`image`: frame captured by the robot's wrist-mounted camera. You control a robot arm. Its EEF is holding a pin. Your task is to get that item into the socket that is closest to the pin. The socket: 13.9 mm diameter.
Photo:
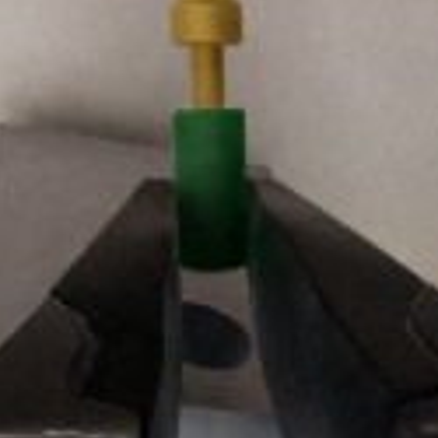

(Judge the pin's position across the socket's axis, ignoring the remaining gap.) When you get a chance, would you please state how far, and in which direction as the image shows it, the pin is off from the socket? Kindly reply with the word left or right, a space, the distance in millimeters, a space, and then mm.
left 1.2 mm

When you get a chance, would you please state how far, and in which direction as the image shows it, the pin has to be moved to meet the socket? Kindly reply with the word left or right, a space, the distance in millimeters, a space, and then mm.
right 1.2 mm

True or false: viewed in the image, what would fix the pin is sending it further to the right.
True

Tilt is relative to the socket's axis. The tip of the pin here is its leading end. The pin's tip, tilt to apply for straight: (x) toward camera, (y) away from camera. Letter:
y

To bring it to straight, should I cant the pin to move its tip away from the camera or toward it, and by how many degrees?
Tip away from the camera, 14.2°

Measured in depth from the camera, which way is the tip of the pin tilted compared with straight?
Toward the camera

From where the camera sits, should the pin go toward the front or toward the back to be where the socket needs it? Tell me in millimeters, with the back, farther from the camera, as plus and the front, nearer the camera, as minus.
+2.5 mm

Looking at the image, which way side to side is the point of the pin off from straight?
Right

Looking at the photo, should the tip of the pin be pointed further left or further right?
It should be pointed further left.

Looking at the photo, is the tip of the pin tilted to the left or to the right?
To the right.
